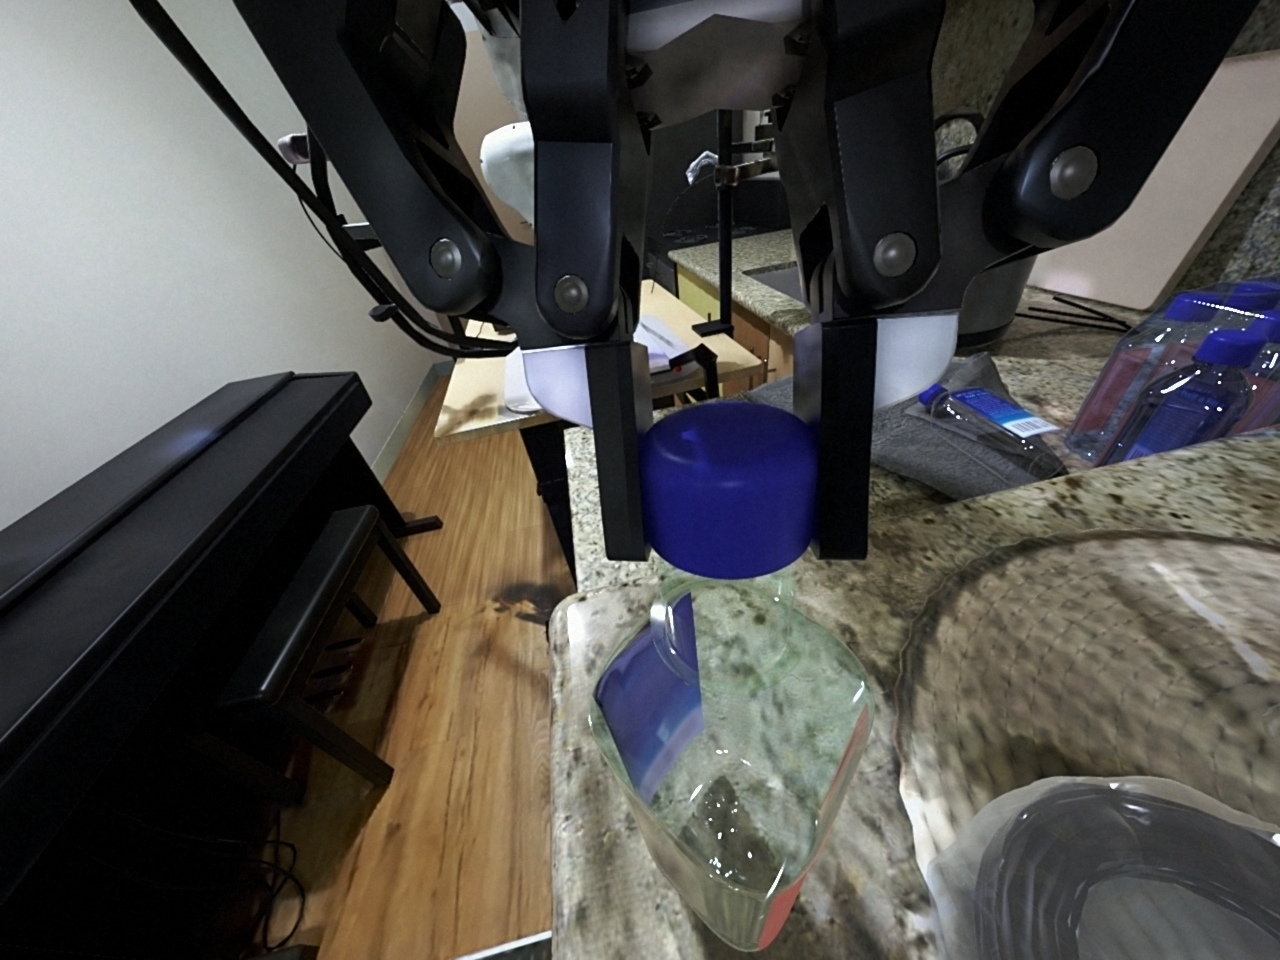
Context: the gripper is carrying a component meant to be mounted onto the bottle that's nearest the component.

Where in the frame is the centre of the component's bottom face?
[725, 522]
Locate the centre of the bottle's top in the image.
[724, 573]
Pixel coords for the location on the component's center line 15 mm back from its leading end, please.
[724, 453]
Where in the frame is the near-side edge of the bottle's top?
[725, 634]
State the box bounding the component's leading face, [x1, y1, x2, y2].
[645, 479, 812, 581]
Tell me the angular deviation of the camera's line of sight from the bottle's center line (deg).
40
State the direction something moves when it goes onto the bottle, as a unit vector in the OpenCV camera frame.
[0.13, 0.79, 0.60]
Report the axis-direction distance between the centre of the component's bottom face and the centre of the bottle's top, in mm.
6
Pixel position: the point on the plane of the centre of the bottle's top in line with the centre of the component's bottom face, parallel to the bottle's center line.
[726, 545]
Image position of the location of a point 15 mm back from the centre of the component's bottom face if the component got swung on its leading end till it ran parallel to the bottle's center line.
[724, 458]
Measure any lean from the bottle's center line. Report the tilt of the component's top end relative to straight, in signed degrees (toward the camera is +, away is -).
-6°
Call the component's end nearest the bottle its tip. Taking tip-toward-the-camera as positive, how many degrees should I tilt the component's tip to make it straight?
-6 degrees
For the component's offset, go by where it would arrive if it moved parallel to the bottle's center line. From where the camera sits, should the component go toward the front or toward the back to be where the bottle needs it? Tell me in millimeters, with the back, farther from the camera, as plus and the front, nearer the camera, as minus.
-7 mm
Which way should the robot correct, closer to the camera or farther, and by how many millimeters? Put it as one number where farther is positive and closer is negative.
-7 mm
